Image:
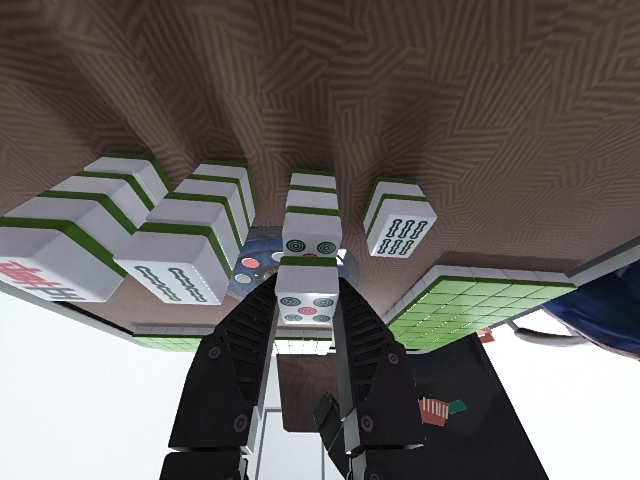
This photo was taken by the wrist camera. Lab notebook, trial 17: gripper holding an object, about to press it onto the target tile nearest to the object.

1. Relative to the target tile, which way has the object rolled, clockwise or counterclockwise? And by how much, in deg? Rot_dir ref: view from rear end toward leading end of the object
4° counterclockwise
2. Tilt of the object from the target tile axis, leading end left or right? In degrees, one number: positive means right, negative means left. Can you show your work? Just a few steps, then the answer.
Leading end at (309, 276)
20 mm back along its center line: (307, 303)
If it were straight, that would be at (308, 303)
The difference has a component of 0.3 px left
At about 1.54 px/mm, that's 0.3 / 1.54 = 0.2 mm
Its rear end leans asin(0.2 / 20) = 1° that way, so its leading end points right
=> +1
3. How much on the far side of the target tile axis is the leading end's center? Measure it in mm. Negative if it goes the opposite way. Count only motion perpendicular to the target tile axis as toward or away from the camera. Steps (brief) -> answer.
Leading end at (309, 276), target tile at (310, 259)
Gap along the axis ≈ 4.1 mm
Pushed straight on, it lands at (309, 271)
Its miss has a component of 12.9 px farther from the camera
Scale that way ≈ 0.8 px/mm
Offset = 12.9 / 0.8 = 16.1 mm
=> +16.1
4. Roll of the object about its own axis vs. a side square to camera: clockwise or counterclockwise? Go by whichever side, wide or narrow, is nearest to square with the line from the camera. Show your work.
Across its leading end, its midline runs from (284, 276) to (334, 277)
Square to the camera, that would run from (284, 275) to (333, 277)
So it's rolled about 2° counterclockwise
=> Counterclockwise
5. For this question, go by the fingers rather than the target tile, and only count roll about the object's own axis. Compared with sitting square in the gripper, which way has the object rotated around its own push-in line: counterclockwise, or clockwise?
It has rotated counterclockwise, by 5 degrees.
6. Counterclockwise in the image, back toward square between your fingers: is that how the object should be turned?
No
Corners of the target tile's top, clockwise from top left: (281, 231), (343, 235), (330, 279), (284, 276)
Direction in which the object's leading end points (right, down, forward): [0.01, -0.73, 0.68]
